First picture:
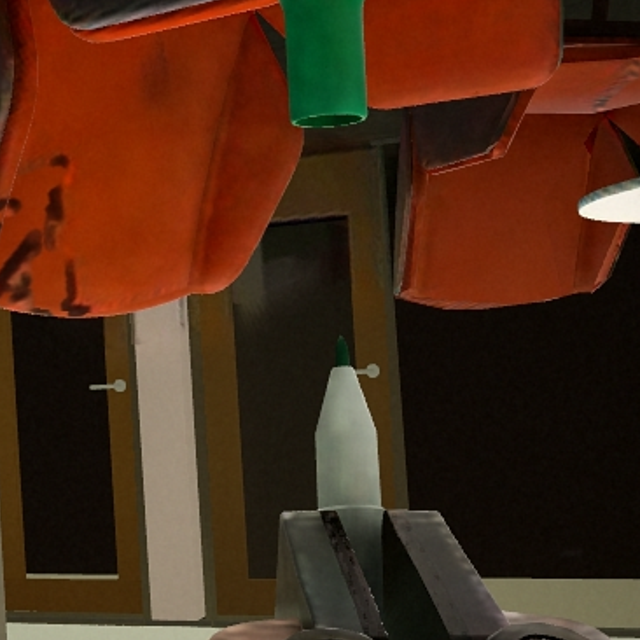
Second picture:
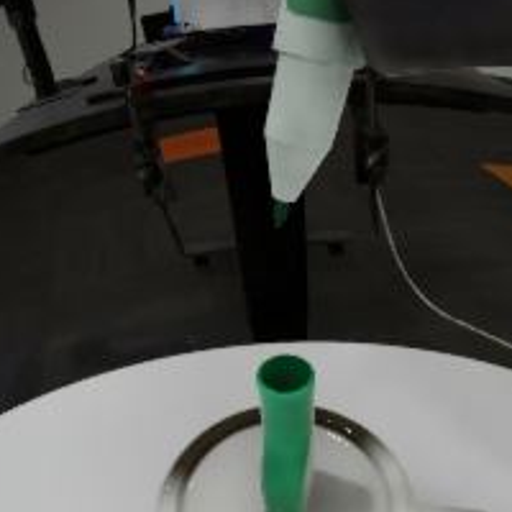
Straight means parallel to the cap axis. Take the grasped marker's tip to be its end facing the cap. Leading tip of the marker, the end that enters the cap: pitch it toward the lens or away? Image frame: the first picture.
Toward the lens
